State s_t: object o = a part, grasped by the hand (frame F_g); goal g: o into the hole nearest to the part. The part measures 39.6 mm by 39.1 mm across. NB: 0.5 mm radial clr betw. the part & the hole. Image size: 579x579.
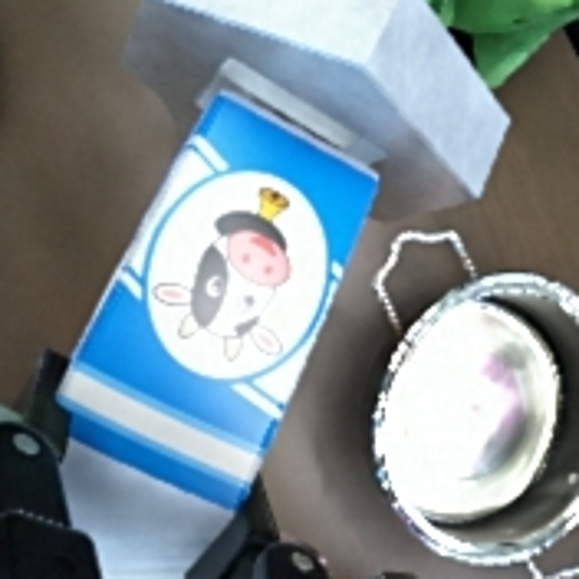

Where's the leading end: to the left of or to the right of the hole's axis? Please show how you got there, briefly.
Leading end at x=277, y=157, hole at x=282, y=127
Gap along the axis ≈ 7.4 mm
Pushed straight in, it lands at x=291, y=130
Its miss has a component of 9.5 px to the right
Scale that way ≈ 4.29 px/mm
Offset = 9.5 / 4.29 = 2.2 mm
=> right

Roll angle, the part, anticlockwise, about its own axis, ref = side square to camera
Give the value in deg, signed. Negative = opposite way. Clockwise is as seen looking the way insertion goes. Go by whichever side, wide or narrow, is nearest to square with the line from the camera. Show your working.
Across its leading end, its midline runs from x=203, y=116 to x=349, y=196
Square to the camera, that would run from x=201, y=120 to x=353, y=193
So it's rolled about 8° clockwise
=> -8

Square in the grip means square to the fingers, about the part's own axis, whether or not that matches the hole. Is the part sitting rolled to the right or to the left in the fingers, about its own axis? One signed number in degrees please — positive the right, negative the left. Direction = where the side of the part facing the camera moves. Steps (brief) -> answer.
Across its leading end, its midline runs from x=203, y=116 to x=349, y=196
Square in the fingers, that would run from x=206, y=112 to x=345, y=198
So it's rolled about 7° to the left
=> -7

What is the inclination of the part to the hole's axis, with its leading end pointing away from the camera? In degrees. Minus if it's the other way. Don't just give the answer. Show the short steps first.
If it were straight, the part would be seen about 72° from end-on
It's seen about 65° from end-on
Its back end leans 72 - 65 = 7° nearer to the camera, so its leading end points further from the camera
=> +7

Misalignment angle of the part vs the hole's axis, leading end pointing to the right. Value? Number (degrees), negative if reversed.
-2

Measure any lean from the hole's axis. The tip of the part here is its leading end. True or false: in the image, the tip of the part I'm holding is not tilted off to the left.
False
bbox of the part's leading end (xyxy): [186, 81, 384, 217]
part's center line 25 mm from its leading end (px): x=232, y=251
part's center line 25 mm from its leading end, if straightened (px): x=226, y=251
